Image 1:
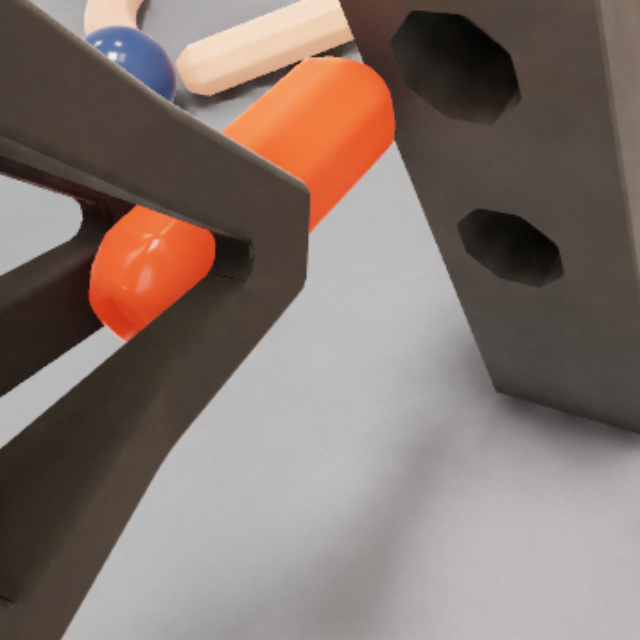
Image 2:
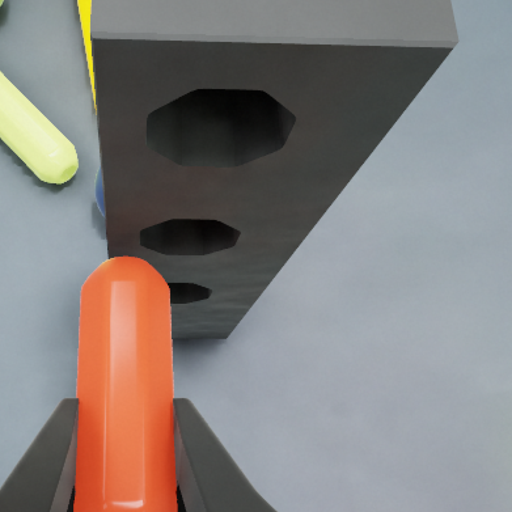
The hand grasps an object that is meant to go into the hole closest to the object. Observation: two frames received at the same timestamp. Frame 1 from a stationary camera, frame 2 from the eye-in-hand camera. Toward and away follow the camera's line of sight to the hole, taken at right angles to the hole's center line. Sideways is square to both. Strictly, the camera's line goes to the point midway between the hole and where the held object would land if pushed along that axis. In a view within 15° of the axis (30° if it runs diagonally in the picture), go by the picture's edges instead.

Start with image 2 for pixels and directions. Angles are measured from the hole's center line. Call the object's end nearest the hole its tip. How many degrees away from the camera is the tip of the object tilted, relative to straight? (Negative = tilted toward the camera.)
11°
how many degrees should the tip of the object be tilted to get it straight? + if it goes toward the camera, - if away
+11°
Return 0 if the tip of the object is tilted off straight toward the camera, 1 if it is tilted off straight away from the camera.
1
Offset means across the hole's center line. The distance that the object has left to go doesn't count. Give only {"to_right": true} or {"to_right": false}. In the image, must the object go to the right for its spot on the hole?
{"to_right": true}
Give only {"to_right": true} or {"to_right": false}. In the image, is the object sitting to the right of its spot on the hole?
{"to_right": false}
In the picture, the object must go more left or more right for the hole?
More right
